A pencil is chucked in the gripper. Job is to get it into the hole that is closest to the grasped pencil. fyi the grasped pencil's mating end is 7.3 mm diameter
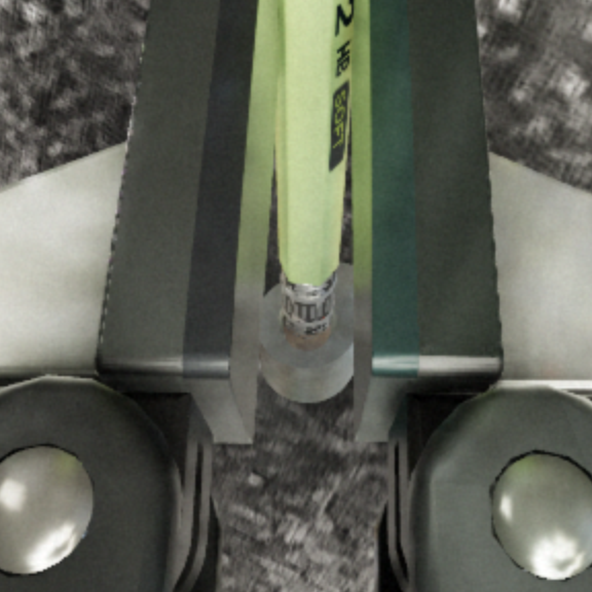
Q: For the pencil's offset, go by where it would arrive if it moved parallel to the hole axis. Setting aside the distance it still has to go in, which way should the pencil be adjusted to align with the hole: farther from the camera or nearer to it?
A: Farther
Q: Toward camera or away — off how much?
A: 9.5 mm toward the camera.
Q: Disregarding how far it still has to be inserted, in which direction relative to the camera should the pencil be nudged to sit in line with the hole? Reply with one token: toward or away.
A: away
